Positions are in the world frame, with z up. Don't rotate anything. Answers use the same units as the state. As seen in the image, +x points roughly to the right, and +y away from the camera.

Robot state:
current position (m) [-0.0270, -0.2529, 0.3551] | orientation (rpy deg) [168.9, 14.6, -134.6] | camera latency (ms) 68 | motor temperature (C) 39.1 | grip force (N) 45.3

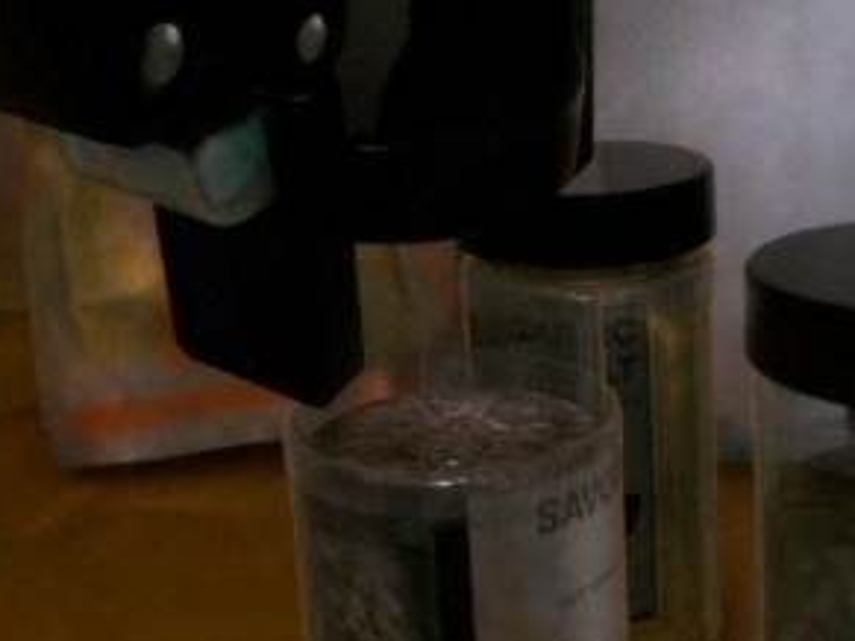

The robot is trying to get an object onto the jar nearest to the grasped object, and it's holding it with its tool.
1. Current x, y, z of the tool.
[-0.0270, -0.2529, 0.3551]
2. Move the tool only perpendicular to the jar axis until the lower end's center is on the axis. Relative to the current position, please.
[0.0078, 0.0120, 0.0000]
